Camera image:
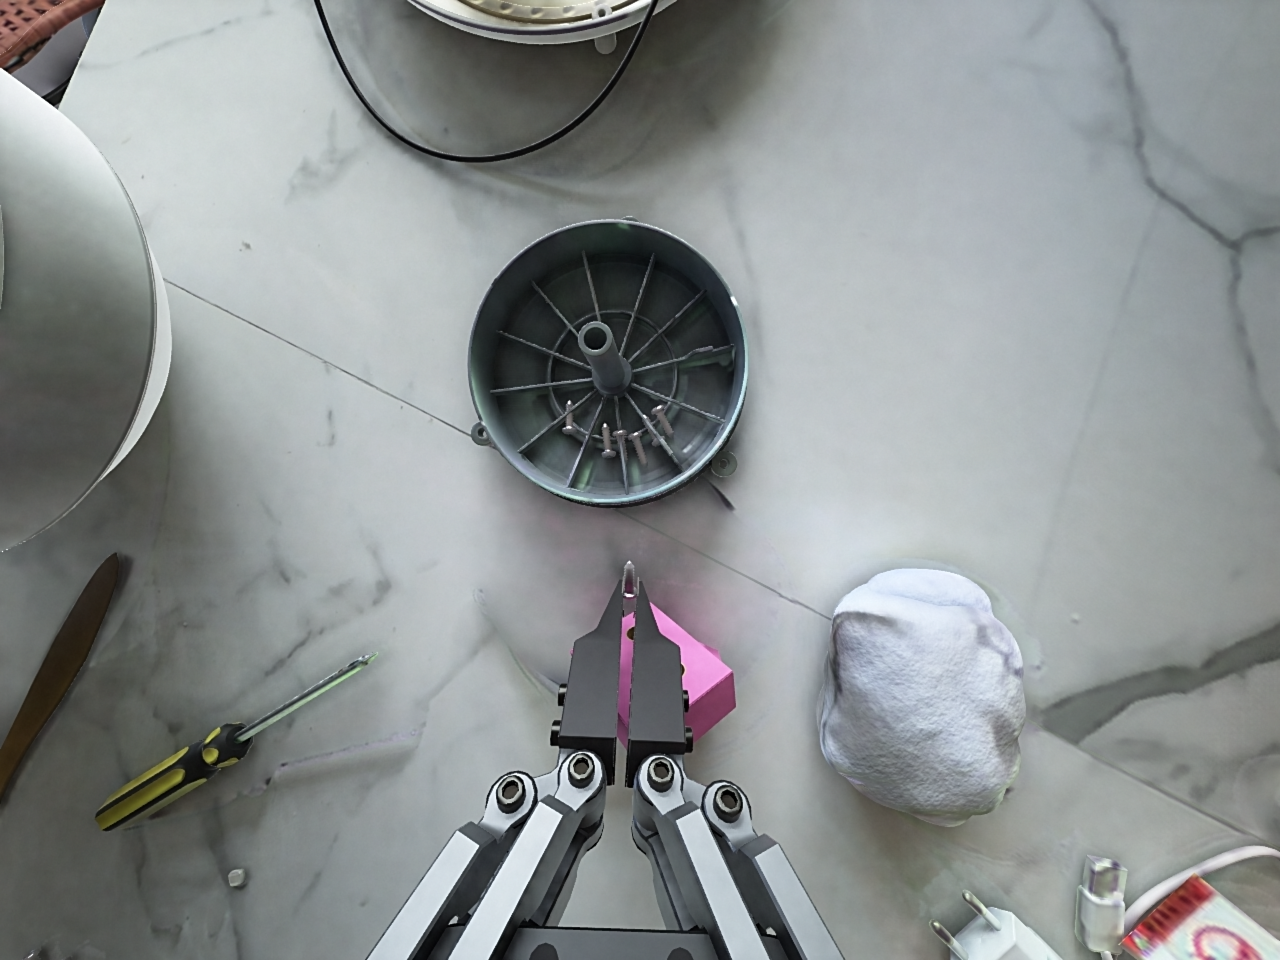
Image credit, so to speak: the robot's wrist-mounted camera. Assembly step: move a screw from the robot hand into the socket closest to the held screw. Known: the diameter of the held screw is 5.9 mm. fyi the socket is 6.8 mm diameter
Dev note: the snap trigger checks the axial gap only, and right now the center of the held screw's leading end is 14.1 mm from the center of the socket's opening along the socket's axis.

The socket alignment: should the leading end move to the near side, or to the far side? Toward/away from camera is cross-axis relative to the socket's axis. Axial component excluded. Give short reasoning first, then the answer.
Leading end at (629, 596), socket at (636, 632)
Gap along the axis ≈ 14.1 mm
Pushed straight in, it lands at (635, 626)
Its miss has a component of 6.8 px to the far side
Scale that way ≈ 1.97 px/mm
Offset = 6.8 / 1.97 = 3.5 mm
Answer: Near side

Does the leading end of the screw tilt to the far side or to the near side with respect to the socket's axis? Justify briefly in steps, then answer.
Leading end at (629, 596)
10 mm back along its center line: (629, 573)
If it were straight, that would be at (624, 573)
The difference has a component of 0.9 px to the near side
At about 1.73 px/mm, that's 0.9 / 1.73 = 0.5 mm
Its rear end leans asin(0.5 / 10) = 3° that way, so its leading end points to the far side
Answer: Far side

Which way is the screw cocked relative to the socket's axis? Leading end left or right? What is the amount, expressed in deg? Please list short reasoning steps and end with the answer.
Leading end at (629, 596)
10 mm back along its center line: (629, 573)
If it were straight, that would be at (624, 573)
The difference has a component of 4.4 px right
At about 2.88 px/mm, that's 4.4 / 2.88 = 1.5 mm
Its rear end leans asin(1.5 / 10) = 9° that way, so its leading end points left
Answer: 9° left
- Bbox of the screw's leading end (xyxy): [620, 590, 637, 602]
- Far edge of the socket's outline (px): (634, 626)
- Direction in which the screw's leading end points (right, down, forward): [-0.01, 0.90, 0.44]
